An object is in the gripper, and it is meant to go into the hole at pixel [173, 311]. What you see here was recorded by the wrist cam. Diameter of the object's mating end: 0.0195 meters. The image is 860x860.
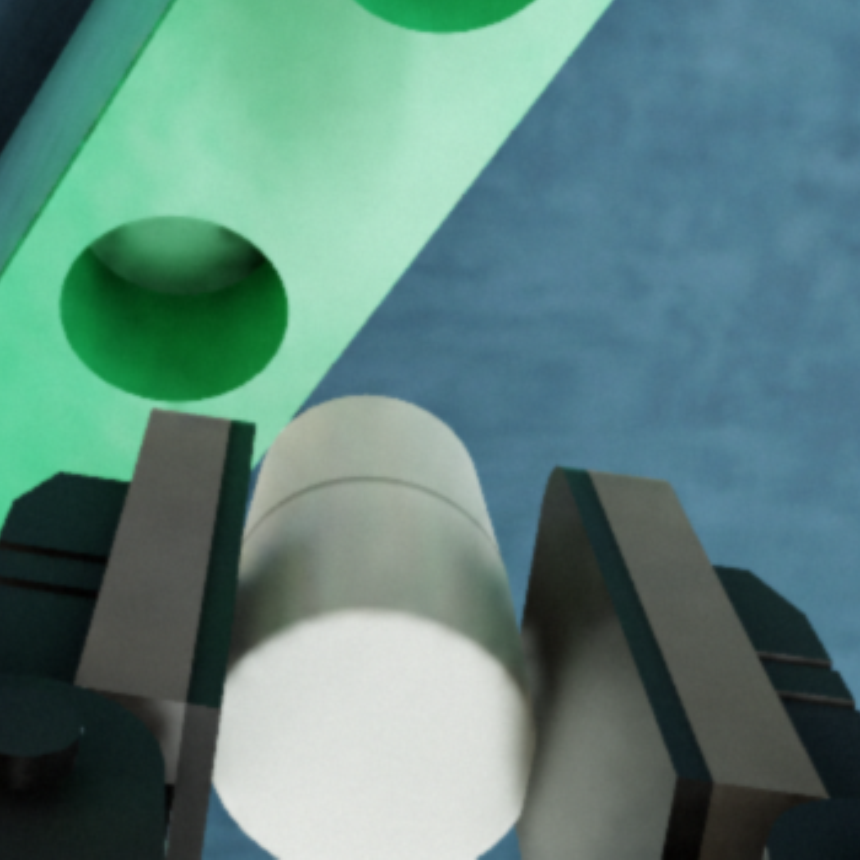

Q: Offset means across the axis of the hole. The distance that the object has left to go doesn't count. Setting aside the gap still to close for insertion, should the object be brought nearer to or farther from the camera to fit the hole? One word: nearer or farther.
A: farther

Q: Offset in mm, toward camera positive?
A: 8.6 mm

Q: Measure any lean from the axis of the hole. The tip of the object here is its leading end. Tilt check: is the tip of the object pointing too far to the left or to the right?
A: right

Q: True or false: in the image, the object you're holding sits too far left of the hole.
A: False

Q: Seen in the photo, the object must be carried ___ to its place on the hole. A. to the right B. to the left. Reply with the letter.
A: B

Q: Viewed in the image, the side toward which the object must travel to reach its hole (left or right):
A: Left

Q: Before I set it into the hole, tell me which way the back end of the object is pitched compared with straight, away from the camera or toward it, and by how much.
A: Toward the camera by 10°

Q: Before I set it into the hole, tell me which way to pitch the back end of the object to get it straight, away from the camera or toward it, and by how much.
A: Away from the camera by 10°

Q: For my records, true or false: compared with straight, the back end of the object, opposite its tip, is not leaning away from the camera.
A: True
